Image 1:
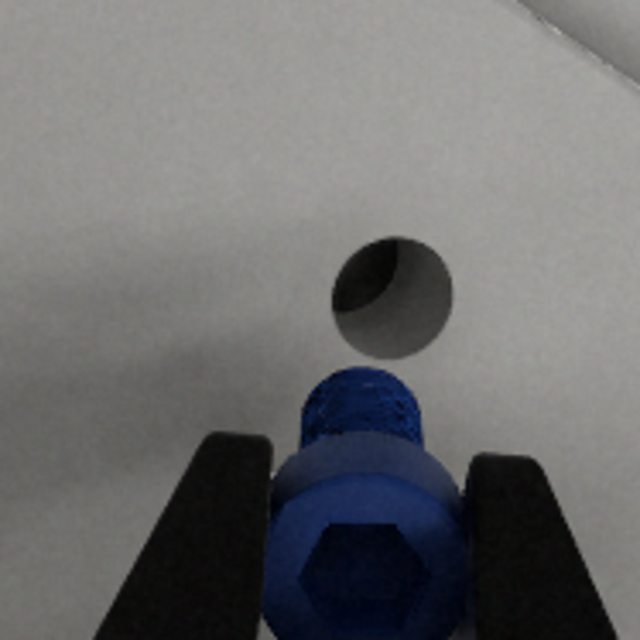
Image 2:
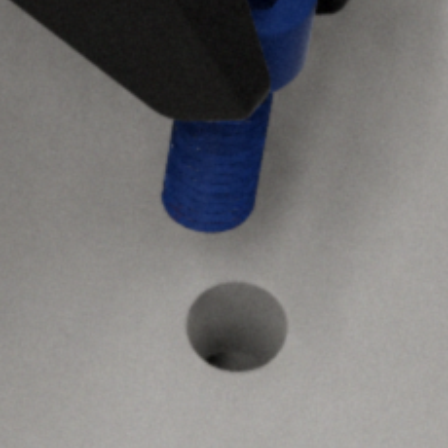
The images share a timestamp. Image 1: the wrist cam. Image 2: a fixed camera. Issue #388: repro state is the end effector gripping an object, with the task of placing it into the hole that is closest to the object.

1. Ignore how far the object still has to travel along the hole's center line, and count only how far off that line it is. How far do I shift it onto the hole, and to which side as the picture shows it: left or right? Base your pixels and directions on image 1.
5.3 mm to the right

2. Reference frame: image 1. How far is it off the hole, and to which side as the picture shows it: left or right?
5.3 mm to the left

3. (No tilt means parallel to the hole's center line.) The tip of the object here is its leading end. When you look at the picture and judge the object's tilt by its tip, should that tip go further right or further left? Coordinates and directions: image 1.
The tip should go further left.

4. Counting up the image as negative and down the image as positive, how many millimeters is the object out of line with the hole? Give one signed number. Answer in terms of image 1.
+5.9 mm

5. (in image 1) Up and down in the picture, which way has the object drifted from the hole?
Down

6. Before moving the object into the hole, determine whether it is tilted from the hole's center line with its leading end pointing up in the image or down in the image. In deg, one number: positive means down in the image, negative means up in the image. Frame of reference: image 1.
-2

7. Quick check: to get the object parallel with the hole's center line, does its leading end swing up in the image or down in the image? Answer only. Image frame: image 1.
down
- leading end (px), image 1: (360, 420)
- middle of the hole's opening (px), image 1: (393, 299)
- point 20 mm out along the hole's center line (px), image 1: (478, 369)
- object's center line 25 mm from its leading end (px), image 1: (362, 555)
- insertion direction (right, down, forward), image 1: [-0.33, -0.26, 0.91]
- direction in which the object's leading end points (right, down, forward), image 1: [-0.07, -0.30, 0.95]
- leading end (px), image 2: (207, 202)
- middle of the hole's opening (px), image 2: (237, 325)
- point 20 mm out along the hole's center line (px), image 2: (244, 222)
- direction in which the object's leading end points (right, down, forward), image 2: [-0.16, 0.64, 0.75]
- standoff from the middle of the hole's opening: 9.9 mm
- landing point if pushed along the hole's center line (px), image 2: (204, 253)
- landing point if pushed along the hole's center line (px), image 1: (324, 383)
